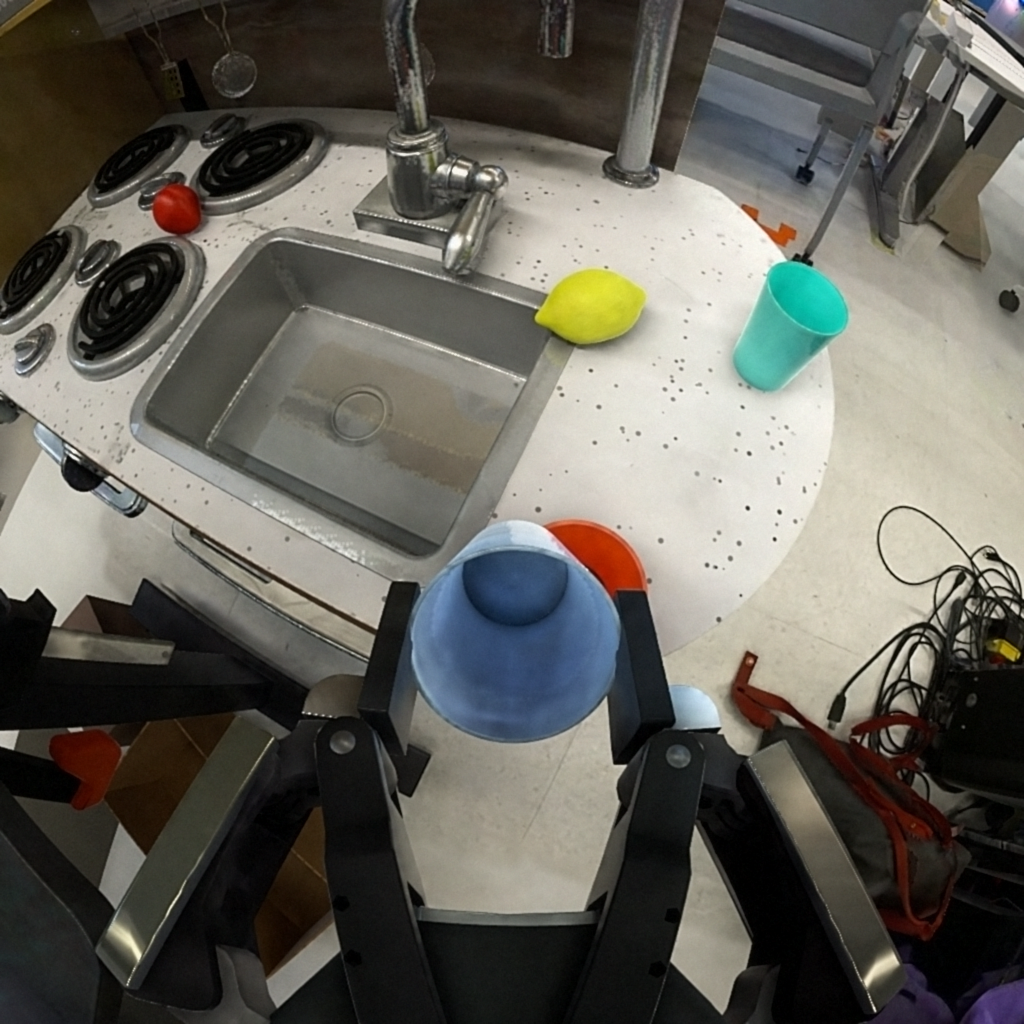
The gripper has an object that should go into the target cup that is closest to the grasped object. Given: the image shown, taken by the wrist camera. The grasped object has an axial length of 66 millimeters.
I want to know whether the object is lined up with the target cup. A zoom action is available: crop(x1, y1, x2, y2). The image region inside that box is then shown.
crop(310, 340, 680, 710)
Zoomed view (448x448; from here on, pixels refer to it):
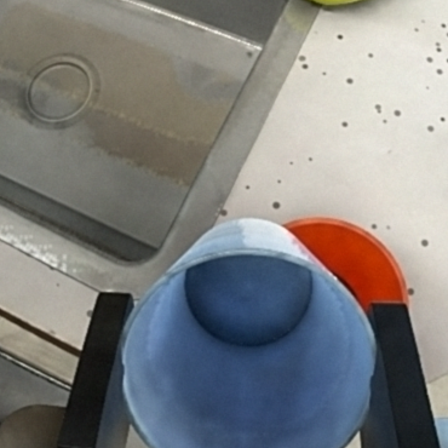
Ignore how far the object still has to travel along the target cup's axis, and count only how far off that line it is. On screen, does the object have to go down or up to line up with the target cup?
Down
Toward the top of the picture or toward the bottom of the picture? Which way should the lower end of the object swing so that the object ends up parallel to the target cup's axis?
down
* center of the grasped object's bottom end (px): [248, 284]
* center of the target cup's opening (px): [320, 304]
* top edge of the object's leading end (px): [248, 217]
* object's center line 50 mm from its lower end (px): [247, 347]
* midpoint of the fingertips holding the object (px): [247, 324]
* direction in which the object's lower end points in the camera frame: [0.01, -0.14, 0.99]
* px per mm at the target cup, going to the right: 3.1
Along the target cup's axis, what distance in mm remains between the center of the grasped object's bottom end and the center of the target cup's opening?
Hard to tell from nearly end-on: roughly 4 to 26 mm. A look from the side would help.
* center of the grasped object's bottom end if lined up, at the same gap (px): [329, 293]
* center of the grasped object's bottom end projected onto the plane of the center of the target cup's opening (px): [248, 296]
